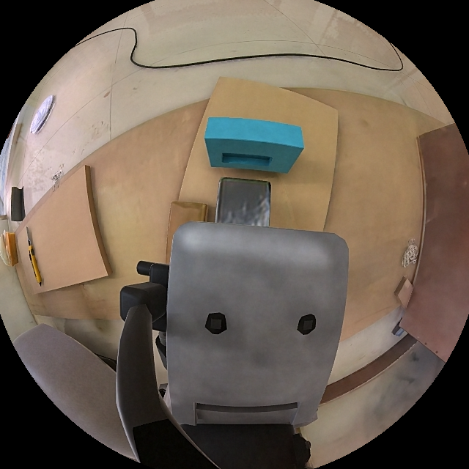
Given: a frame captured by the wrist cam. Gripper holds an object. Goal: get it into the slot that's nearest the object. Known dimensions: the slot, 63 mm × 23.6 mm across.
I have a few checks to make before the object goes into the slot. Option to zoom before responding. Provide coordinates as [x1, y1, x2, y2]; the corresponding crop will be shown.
[200, 120, 300, 220]
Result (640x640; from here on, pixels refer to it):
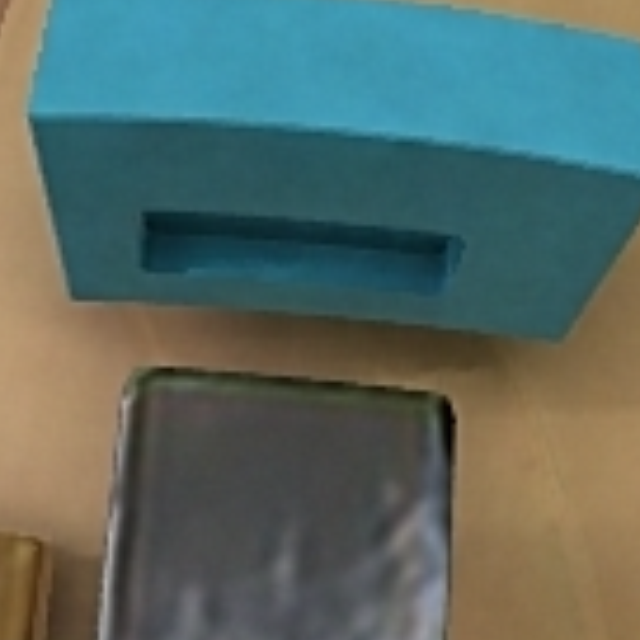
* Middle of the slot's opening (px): x=297, y=252
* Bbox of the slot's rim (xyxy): [132, 209, 468, 297]
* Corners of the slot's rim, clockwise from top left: x=132, y=209, x=468, y=237, x=444, y=297, x=139, y=272
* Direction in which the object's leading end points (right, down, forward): [0.08, -0.99, 0.07]
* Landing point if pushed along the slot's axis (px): x=296, y=241
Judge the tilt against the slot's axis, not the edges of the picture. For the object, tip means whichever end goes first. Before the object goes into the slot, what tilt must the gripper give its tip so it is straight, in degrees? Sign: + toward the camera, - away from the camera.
-3°
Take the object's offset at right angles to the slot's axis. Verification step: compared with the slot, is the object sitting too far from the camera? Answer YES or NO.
NO
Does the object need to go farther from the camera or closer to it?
Farther from the camera, by 3.9 mm.
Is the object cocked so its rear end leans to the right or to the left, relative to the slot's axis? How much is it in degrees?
1 degree left
